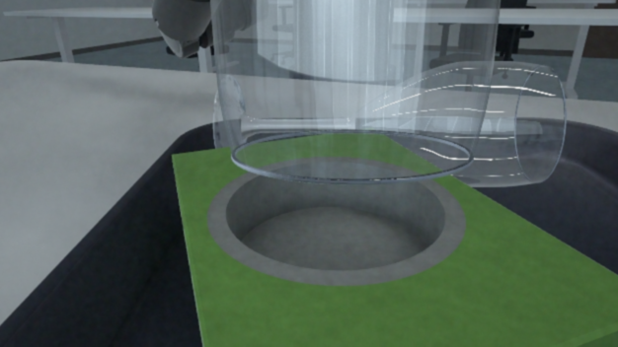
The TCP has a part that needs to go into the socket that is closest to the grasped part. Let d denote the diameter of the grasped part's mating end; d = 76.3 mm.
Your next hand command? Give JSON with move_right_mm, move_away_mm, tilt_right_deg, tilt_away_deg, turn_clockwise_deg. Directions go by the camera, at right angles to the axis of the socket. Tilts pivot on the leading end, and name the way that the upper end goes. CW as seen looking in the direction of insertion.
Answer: {"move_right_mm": -4.7, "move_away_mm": 17.0, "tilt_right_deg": 1, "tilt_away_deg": -9, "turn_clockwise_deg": 0}
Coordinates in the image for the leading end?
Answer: (348, 152)
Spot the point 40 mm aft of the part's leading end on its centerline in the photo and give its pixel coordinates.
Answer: (350, 14)
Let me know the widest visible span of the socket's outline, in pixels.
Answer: 220 px
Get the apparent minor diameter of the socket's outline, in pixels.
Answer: 108 px
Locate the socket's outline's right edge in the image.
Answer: (443, 206)
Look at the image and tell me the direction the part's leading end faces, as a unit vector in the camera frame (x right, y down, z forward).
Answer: [0.01, 0.97, 0.26]
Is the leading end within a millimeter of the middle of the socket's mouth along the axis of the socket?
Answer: no
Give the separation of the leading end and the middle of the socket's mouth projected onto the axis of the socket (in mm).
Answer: 27.1 mm
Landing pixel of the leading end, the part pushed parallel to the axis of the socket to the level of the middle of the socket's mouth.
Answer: (346, 228)
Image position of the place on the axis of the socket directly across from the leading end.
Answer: (334, 134)
